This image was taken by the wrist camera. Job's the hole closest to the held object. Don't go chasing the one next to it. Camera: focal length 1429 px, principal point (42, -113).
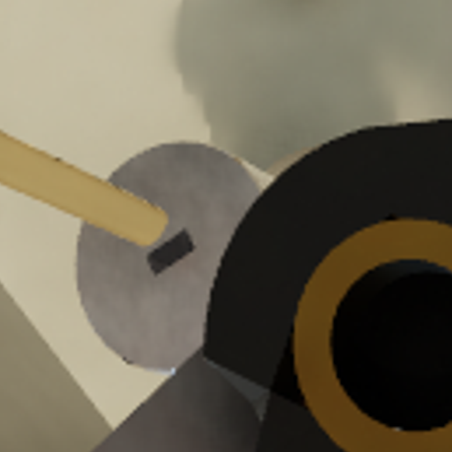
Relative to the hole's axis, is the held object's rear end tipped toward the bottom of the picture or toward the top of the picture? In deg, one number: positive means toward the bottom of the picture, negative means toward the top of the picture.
-0.8

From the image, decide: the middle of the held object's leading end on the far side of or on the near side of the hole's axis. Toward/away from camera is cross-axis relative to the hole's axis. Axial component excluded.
Near side

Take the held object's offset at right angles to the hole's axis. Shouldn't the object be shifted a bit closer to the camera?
No

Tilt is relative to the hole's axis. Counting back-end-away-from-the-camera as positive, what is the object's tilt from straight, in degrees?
-2.3 degrees

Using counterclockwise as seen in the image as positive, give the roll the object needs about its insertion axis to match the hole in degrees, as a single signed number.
-25.4

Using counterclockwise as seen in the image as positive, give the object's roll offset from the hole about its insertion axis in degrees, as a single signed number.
25.4
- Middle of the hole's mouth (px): (170, 252)
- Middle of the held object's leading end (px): (158, 230)
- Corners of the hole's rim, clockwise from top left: (145, 255), (186, 228), (196, 248), (154, 276)
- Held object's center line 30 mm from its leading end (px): (25, 168)
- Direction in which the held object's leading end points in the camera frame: [0.52, 0.39, 0.76]
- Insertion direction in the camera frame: [0.55, 0.39, 0.74]
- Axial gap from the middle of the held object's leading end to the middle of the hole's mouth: 14 mm
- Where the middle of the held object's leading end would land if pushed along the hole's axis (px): (212, 253)
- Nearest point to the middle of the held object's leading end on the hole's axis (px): (115, 229)
